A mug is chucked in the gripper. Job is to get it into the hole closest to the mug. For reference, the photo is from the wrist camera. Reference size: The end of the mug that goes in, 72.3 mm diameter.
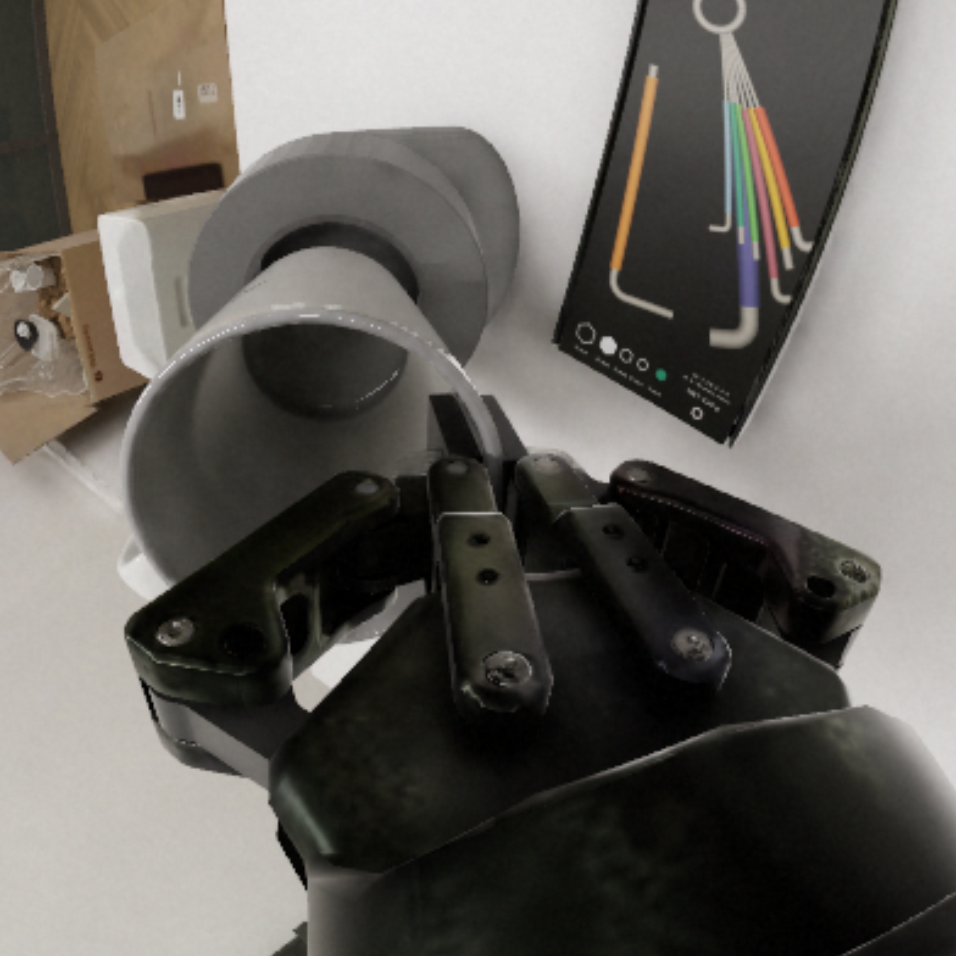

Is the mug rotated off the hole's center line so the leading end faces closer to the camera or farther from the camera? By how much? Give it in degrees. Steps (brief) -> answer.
If it were straight, the mug would be seen about 30° from end-on
It's seen about 16° from end-on
Its back end leans 30 - 16 = 14° closer to the camera, so its leading end points farther from the camera
Final answer: Farther, 14 degrees
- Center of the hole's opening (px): (334, 302)
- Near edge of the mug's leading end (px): (344, 248)
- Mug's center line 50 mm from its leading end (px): (321, 378)
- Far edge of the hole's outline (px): (319, 372)
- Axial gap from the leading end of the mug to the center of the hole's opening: 28.0 mm
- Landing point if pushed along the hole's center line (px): (333, 302)
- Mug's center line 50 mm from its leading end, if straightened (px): (310, 410)
